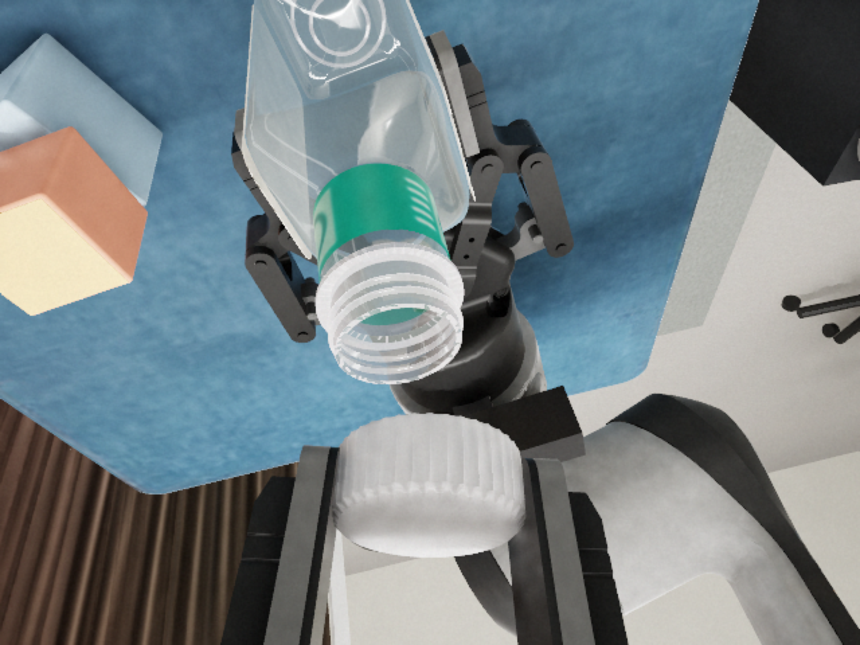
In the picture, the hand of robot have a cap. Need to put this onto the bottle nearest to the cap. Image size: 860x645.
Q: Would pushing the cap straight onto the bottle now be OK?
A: Not yet. Tilt the cap's back end 11.5° to the right, pivoting on its leading end. Shift the cap 1 mm to the left. Then guide it straight on.
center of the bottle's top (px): x=399, y=347
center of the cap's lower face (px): x=428, y=459
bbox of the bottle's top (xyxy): [334, 303, 462, 384]
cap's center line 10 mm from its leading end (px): x=427, y=507
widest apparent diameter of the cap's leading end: 183 px
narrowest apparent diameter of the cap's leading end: 84 px
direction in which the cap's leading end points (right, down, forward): [0.01, -0.76, 0.65]
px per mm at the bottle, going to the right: 4.3
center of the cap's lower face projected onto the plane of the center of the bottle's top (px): x=405, y=347
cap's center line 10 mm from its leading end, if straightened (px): x=438, y=507
